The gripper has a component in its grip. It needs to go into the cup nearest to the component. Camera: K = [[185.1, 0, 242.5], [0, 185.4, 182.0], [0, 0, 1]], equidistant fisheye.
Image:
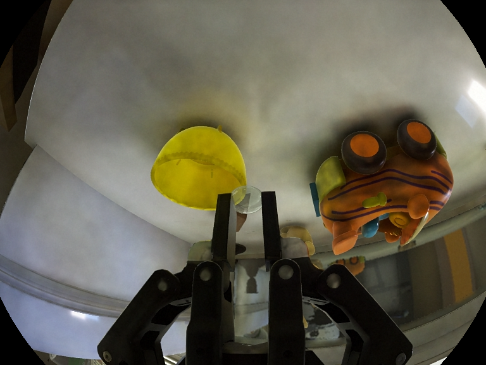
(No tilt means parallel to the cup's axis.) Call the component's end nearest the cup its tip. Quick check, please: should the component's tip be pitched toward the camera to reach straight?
Yes
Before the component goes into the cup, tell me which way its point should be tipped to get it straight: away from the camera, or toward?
Toward
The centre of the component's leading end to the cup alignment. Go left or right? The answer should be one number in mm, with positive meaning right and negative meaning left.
-29.0
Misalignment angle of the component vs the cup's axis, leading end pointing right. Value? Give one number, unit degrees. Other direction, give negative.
2
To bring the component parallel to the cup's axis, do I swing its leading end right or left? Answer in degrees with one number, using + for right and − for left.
-2
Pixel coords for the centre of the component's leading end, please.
(246, 197)
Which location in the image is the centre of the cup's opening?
(197, 189)
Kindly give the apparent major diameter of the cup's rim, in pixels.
89
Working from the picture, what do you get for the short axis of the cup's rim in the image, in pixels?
47
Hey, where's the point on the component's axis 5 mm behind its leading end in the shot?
(246, 203)
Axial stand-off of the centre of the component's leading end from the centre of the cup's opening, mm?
3.7 mm
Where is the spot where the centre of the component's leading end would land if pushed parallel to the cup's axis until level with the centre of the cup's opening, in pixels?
(247, 191)
